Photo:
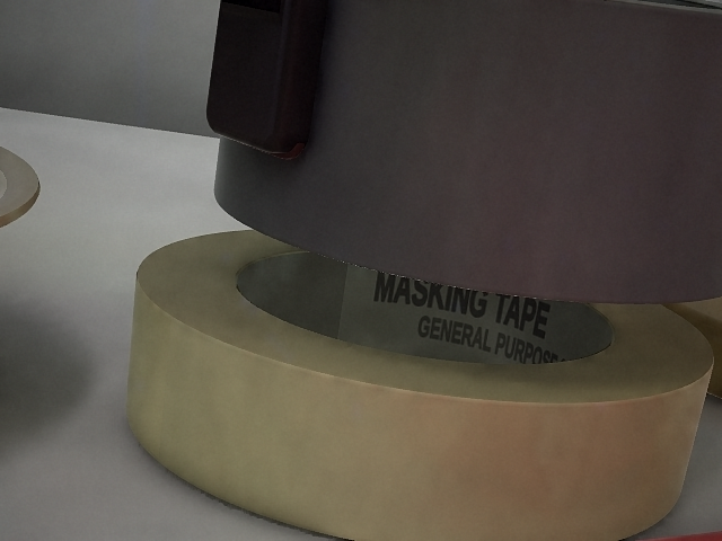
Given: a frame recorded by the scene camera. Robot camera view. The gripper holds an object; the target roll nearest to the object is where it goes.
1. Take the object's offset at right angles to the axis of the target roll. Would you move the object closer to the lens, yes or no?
No
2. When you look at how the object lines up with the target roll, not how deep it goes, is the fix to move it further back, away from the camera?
Yes
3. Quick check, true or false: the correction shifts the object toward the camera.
False
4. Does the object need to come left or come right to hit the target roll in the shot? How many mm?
Left, 9 mm
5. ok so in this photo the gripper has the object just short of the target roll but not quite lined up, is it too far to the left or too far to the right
too far to the right
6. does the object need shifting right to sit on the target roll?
no
